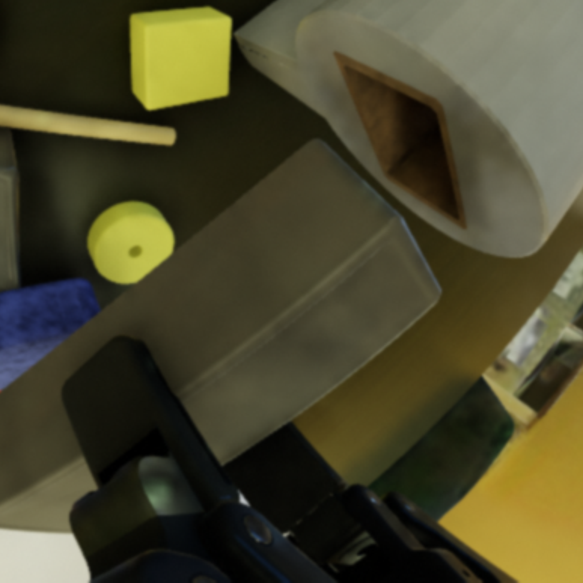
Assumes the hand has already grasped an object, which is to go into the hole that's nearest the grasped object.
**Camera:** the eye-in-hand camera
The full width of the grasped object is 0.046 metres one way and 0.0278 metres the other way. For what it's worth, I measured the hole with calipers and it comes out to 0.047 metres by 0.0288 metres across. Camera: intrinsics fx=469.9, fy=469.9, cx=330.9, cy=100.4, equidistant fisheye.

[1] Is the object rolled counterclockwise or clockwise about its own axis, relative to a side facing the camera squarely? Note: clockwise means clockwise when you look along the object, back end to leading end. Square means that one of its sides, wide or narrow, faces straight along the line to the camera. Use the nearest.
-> Counterclockwise

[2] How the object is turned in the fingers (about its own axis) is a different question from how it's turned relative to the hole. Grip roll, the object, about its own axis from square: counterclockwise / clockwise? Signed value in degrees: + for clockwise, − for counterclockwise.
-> -1
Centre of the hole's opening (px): (406, 149)

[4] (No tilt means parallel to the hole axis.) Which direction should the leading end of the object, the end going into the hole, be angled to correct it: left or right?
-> left

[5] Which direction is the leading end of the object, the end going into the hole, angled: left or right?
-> right

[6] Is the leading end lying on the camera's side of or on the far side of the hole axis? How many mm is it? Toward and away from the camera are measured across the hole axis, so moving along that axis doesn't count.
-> Camera's side, 10.1 mm
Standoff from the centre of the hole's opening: 19.6 mm
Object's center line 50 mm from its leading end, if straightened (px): (222, 381)
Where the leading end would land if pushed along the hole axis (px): (444, 163)
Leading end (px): (387, 223)
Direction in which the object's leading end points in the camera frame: [0.76, -0.62, 0.18]

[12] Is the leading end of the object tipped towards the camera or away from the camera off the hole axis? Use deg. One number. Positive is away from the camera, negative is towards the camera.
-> -7

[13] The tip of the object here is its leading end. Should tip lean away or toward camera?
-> away
